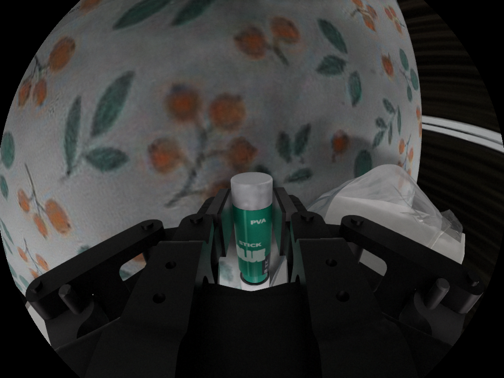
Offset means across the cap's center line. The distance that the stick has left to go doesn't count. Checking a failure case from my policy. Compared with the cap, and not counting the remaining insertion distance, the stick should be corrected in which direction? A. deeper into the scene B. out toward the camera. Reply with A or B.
A

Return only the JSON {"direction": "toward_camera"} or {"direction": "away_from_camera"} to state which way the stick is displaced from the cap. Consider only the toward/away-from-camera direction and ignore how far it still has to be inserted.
{"direction": "toward_camera"}

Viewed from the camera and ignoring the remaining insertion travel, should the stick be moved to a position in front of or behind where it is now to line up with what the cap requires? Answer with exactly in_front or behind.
behind
